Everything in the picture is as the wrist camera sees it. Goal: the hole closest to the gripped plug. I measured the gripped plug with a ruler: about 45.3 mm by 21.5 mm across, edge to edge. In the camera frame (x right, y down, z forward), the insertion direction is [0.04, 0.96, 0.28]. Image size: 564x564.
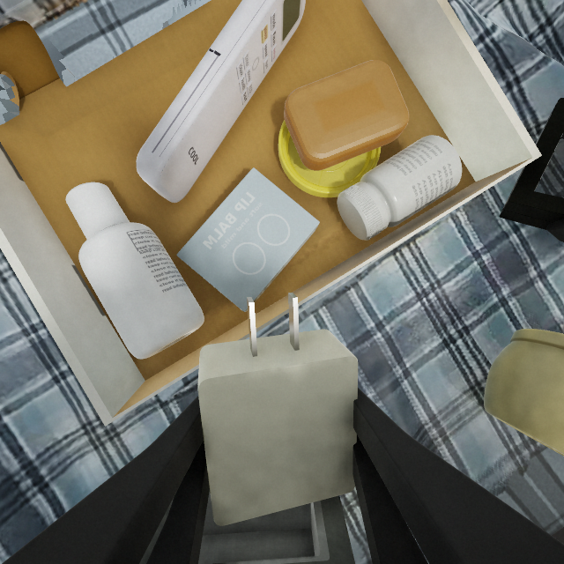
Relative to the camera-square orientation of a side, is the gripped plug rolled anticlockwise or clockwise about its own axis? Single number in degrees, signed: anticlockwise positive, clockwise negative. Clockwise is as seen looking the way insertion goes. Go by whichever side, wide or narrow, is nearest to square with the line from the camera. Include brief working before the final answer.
Across its leading end, its midline runs from [215, 496] to [341, 466]
Square to the camera, that would run from [216, 485] to [345, 476]
So it's rolled about 11° anticlockwise
Answer: +11
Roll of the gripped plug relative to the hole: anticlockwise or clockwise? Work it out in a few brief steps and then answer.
Across its leading end, its midline runs from [215, 496] to [341, 466]
Matched to the hole, that would run from [216, 485] to [345, 476]
So it's rolled about 11° anticlockwise
Answer: Anticlockwise
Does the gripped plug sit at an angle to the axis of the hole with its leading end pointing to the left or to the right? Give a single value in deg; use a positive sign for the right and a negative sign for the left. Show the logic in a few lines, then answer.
Leading end at [281, 480]
50 mm back along its center line: [274, 346]
If it were straight, that would be at [274, 350]
The difference has a component of 0.7 px to the right
At about 3.33 px/mm, that's 0.7 / 3.33 = 0.2 mm
Its rear end leans asin(0.2 / 50) = 0° that way
Answer: 0
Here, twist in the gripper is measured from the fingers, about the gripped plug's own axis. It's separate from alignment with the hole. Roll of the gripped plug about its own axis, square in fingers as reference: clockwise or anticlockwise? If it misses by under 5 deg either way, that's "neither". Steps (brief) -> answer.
Across its leading end, its midline runs from [215, 496] to [341, 466]
Square in the fingers, that would run from [216, 484] to [345, 477]
So it's rolled about 12° anticlockwise
Answer: Anticlockwise
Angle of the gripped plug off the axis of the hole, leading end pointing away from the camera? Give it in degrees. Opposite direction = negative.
-3
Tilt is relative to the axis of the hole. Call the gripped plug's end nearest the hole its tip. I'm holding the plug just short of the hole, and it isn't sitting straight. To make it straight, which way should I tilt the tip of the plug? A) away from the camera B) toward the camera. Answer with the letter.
A
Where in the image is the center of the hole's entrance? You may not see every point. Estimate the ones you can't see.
[246, 521]
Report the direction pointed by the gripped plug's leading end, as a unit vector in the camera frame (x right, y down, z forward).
[0.04, 0.97, 0.23]
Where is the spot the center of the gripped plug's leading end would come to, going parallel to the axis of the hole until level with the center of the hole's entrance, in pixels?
[282, 509]
